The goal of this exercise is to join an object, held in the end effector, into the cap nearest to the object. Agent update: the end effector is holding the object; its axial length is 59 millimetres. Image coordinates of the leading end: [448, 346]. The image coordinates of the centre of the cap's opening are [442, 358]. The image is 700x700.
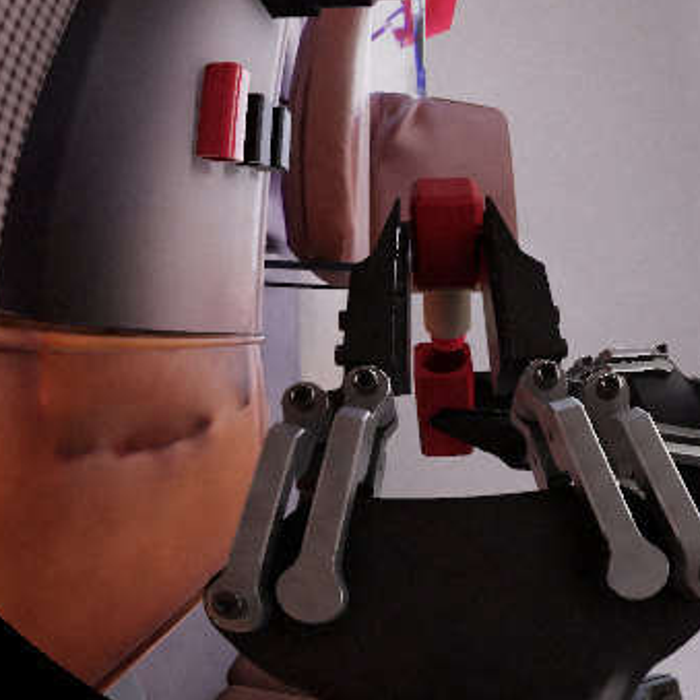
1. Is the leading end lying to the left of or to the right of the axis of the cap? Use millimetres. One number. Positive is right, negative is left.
2.1
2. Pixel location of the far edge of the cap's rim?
[442, 344]
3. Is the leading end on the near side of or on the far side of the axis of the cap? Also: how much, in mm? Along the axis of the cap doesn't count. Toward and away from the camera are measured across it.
4.3 mm to the near side
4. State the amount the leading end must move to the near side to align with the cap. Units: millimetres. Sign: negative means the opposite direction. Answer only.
-4.3
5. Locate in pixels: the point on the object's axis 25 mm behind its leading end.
[446, 286]
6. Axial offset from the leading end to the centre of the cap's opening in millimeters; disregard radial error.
8.9 mm
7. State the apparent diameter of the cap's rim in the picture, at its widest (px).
47
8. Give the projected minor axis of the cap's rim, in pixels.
28
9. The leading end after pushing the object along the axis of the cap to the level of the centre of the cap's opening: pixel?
[448, 366]
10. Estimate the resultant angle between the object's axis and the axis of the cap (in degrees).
0
